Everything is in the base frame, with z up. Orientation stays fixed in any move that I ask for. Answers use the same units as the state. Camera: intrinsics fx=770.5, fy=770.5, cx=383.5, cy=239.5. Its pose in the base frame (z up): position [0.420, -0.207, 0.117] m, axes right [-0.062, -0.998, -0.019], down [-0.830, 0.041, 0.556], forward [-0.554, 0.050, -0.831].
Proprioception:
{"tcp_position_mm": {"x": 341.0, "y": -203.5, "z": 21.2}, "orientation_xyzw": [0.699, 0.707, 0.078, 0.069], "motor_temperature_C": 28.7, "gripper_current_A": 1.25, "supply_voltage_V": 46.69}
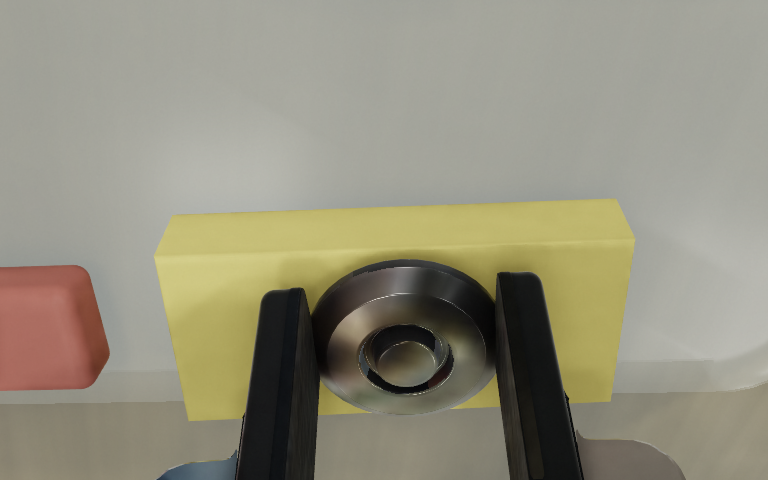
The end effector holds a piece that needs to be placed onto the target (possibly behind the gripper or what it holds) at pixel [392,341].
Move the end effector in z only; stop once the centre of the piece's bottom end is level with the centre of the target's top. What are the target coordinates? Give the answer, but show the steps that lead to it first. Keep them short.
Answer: Now at {"x": 341.0, "y": -203.5, "z": 21.2}
Move by {"x": 0.0, "y": 0.0, "z": -2.2}
x: 341.0 + 0.0 = 341.0
y: -203.5 + 0.0 = -203.5
z: 21.2 - 2.2 = 19.0
=> {"x": 341.0, "y": -203.5, "z": 19.0}
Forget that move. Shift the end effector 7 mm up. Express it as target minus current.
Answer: {"x": 0.0, "y": 0.0, "z": 7.0}
